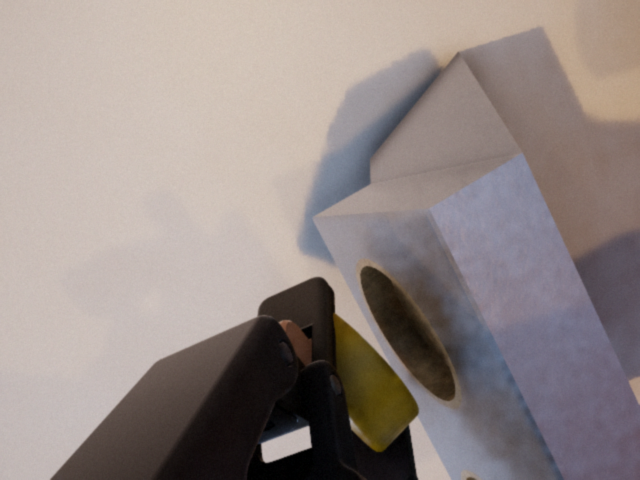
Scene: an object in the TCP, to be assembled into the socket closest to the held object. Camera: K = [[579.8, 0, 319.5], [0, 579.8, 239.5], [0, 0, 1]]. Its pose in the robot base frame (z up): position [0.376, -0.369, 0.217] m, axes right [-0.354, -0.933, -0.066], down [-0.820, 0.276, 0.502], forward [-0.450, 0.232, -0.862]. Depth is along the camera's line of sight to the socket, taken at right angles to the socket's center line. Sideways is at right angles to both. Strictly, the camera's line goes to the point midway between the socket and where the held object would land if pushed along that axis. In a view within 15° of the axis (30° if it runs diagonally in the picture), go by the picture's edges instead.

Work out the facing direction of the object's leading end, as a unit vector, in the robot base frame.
[0.17, -0.81, -0.57]

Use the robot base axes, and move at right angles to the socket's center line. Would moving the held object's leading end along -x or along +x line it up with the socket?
+x

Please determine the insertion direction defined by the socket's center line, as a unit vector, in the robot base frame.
[0.00, -0.87, -0.50]

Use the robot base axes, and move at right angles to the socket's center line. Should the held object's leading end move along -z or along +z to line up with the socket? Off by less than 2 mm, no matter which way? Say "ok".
+z

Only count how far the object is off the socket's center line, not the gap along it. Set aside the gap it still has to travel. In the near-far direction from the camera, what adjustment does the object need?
Move it nearer the camera.

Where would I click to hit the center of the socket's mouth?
(404, 333)

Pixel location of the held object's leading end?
(367, 356)

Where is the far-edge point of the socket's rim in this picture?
(388, 343)

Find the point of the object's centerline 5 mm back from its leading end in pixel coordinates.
(354, 368)

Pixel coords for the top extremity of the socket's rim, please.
(361, 268)

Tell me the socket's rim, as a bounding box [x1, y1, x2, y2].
[360, 265, 455, 401]

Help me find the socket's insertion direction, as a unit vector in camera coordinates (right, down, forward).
[0.84, -0.49, 0.23]

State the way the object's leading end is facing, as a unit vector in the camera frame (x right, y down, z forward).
[0.73, -0.64, 0.23]

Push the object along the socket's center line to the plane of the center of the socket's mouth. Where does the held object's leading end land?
(398, 335)

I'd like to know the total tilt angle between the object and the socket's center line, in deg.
10.8°
